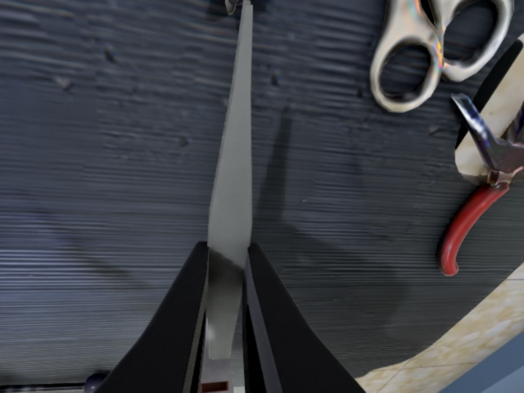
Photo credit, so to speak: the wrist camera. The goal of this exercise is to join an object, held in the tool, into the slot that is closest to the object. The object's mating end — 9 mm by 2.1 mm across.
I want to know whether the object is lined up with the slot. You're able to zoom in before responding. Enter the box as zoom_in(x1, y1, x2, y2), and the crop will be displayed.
zoom_in(180, 293, 280, 393)
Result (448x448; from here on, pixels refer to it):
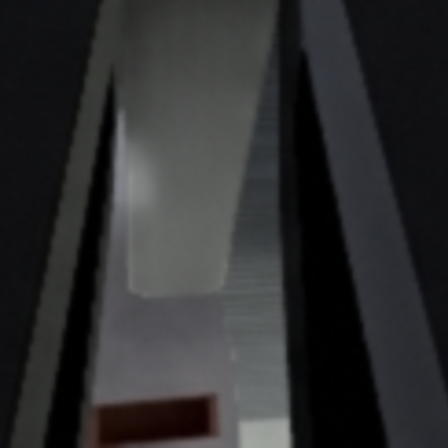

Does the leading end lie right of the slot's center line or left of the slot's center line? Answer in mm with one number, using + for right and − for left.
+0.7

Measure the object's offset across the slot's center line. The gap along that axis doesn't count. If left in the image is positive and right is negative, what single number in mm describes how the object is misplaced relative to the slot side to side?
-0.7 mm

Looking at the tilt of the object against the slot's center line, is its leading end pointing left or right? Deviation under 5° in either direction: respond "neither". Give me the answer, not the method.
neither
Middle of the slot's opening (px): [154, 421]
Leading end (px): [175, 284]
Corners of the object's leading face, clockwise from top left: [129, 275], [221, 271], [221, 294], [128, 298]
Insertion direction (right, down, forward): [-0.14, 0.78, 0.61]

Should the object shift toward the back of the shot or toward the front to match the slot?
Toward the front
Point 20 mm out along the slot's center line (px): [163, 324]
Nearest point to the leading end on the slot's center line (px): [163, 329]
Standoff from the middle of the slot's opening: 19.2 mm
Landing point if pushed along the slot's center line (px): [165, 378]
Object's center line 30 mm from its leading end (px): [190, 94]

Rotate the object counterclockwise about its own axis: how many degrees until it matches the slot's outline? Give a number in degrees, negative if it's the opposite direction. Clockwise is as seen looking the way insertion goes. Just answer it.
+2
